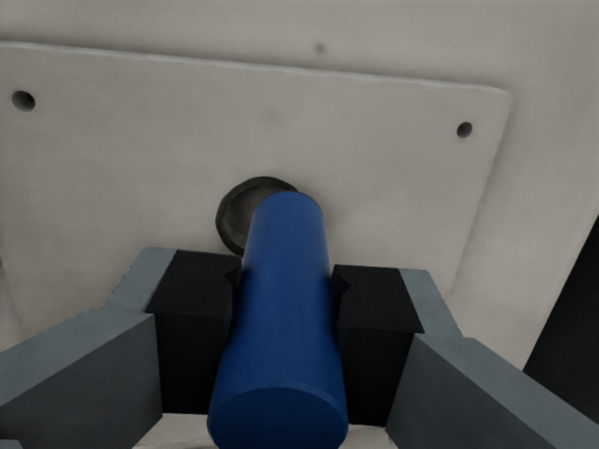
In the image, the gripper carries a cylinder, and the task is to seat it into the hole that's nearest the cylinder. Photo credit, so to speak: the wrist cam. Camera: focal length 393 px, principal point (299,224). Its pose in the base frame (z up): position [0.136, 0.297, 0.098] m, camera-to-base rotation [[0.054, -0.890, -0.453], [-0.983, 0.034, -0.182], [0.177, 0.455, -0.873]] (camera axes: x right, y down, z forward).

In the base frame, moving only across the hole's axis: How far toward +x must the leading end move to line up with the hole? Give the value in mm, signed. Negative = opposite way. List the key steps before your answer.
Move to the right ≈ -5.4 mm, along [0.26, -0.97, 0.00]
Move away from the viewer ≈ 0.6 mm, along [-0.97, -0.26, 0.00]
x: -5.4 × 0.26 + 0.6 × -0.97 = -2.0 mm
=> -2.0

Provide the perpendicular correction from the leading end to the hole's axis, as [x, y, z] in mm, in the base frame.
[-2.0, 5.0, 0.0]

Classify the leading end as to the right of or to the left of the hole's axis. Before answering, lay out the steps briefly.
Leading end at (288,222), hole at (263,220)
Gap along the axis ≈ 5.2 mm
Pushed straight in, it lands at (285,212)
Its miss has a component of 23.3 px to the right
Scale that way ≈ 4.31 px/mm
Offset = 23.3 / 4.31 = 5.4 mm
=> Right

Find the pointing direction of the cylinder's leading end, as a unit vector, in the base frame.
[0.03, -0.18, -0.98]

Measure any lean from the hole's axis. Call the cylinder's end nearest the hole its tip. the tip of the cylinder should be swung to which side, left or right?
left

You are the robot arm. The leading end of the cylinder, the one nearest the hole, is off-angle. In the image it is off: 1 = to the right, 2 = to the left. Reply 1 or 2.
1

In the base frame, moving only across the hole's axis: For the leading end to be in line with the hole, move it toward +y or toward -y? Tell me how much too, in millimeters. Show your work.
Move to the right ≈ -5.4 mm, along [0.26, -0.97, 0.00]
Move away from the viewer ≈ 0.6 mm, along [-0.97, -0.26, 0.00]
y: -5.4 × -0.97 + 0.6 × -0.26 = 5.1 mm
=> +y, 5.1 mm
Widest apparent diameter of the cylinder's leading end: 72 px
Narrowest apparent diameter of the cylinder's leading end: 63 px
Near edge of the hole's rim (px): (253,186)
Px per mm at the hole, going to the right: 4.3
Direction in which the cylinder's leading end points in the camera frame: [0.00, -0.48, 0.88]
